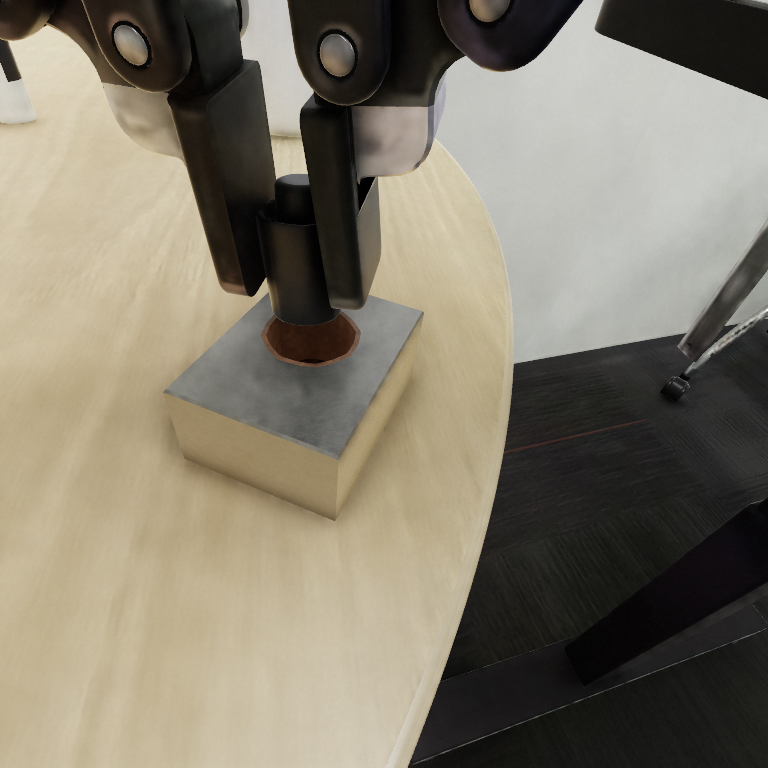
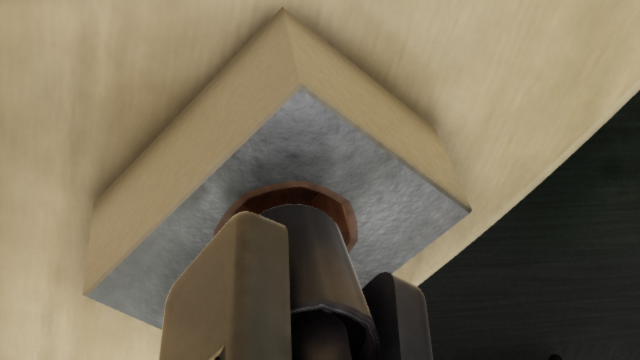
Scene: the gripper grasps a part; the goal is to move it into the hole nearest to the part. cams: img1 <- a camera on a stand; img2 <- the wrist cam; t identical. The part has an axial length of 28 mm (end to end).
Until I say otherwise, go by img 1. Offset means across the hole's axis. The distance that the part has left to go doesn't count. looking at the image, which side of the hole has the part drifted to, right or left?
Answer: left
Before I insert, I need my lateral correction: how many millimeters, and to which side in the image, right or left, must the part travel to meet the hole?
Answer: 1.0 mm, right
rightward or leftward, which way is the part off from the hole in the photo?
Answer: leftward
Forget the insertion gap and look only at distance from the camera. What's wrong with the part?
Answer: Too far from the camera.
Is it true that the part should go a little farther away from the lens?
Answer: No
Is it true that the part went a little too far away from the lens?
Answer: Yes
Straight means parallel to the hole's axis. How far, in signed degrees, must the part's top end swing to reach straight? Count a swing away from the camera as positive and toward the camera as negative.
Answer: -6°
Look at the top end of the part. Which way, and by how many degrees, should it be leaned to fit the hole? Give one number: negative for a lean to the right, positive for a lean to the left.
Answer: -2°
